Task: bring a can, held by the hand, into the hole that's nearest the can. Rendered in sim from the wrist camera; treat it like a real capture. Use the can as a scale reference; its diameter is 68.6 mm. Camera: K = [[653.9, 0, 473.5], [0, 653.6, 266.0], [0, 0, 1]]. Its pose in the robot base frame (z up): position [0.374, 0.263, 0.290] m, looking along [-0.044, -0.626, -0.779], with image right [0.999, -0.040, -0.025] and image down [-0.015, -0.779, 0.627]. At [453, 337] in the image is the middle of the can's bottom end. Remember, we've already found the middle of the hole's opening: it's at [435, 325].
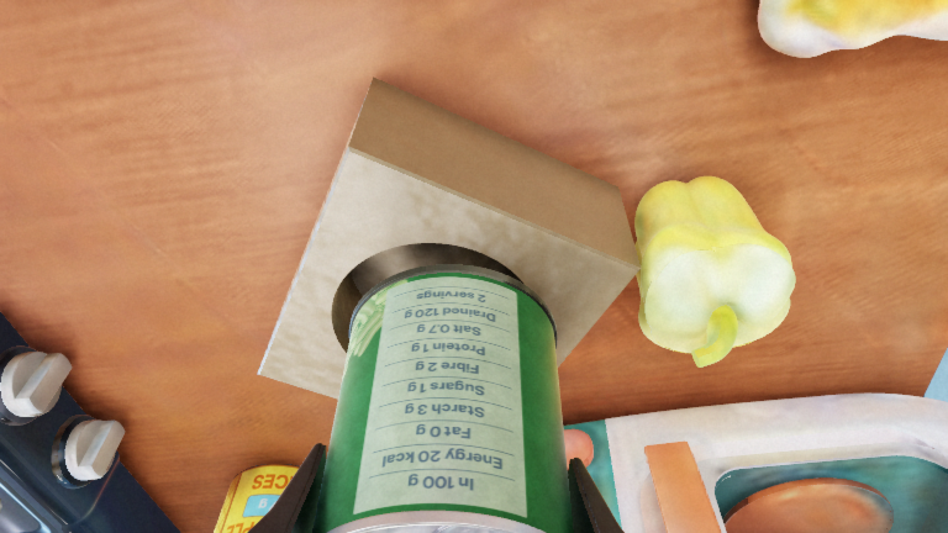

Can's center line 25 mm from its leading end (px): [450, 400]
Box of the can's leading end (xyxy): [350, 263, 556, 398]
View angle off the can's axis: 50 degrees
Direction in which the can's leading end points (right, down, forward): [0.01, -0.69, 0.72]
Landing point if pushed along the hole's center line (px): [454, 326]
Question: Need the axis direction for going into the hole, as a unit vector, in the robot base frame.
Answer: [0.00, 0.00, -1.00]
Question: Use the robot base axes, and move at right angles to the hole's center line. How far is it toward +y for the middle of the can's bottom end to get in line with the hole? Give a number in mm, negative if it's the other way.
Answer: +1
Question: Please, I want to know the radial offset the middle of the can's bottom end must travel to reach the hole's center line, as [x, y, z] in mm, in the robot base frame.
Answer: [-6.5, 0.7, 0.0]
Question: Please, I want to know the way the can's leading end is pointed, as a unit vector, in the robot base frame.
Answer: [-0.01, 0.08, -1.00]
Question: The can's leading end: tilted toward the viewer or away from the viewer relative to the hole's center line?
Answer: Toward
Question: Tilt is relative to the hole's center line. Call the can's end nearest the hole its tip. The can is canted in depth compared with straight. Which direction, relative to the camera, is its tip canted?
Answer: Toward the camera
